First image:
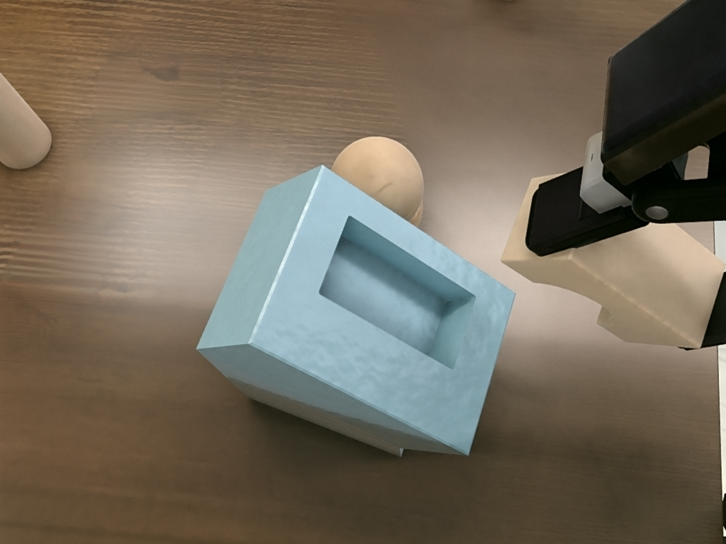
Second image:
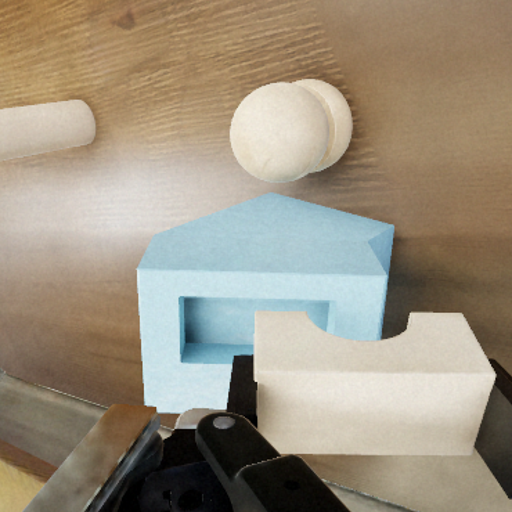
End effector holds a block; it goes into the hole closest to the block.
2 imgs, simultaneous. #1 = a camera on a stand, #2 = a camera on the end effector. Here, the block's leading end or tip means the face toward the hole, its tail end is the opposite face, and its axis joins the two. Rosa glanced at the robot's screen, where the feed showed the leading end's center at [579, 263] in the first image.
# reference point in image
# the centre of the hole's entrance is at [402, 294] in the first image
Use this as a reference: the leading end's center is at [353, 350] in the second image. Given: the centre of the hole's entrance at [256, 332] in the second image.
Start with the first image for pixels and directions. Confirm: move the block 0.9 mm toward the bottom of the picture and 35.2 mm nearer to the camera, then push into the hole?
Not yet. Tilt the block's tail end 6° toward the top of the picture and 4° further from the camera, pivoting on its leading end. Then make that move, and push it straight in.
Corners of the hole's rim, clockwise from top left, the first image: [348, 214], [476, 296], [453, 370], [317, 293]
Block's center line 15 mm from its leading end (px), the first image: [616, 262]
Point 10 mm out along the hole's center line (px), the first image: [420, 292]
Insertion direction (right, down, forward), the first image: [-0.55, 0.12, 0.82]
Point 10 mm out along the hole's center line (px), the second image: [256, 344]
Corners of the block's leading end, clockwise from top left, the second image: [254, 309], [462, 311], [443, 388], [253, 386]
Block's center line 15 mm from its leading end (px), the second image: [360, 382]
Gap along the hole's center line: 49.8 mm
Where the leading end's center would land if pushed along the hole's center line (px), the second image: [332, 287]
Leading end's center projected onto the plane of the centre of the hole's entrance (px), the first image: [476, 280]

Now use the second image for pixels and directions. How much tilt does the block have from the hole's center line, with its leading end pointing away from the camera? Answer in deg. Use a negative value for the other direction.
-7

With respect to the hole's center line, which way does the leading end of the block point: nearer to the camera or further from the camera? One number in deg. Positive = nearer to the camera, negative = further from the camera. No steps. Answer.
7

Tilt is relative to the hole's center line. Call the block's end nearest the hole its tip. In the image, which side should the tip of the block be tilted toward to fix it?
Left

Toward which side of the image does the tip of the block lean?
Right
